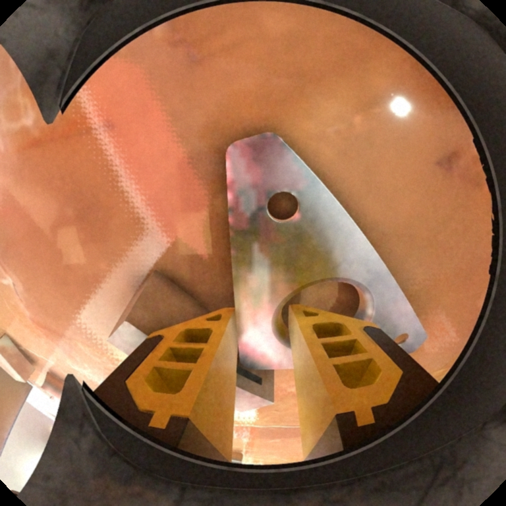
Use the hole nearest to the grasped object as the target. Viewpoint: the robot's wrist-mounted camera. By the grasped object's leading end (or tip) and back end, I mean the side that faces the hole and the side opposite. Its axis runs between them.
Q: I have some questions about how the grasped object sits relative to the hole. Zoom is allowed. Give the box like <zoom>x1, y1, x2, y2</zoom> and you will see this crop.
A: <zoom>140, 206, 440, 506</zoom>
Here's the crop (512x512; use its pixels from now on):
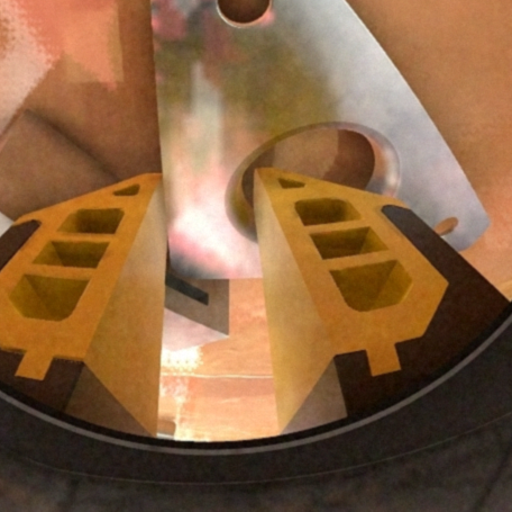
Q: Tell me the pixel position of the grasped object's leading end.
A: (180, 272)
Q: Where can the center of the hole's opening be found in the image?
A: (166, 278)
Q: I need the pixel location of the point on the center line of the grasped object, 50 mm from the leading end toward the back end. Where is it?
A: (322, 188)
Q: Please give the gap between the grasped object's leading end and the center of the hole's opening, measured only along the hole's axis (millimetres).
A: 1 mm
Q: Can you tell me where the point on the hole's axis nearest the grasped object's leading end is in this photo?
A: (169, 277)
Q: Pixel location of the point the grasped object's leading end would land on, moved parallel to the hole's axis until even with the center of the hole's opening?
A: (177, 273)
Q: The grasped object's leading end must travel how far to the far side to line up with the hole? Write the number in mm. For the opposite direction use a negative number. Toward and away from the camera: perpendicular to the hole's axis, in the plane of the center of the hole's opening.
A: -6
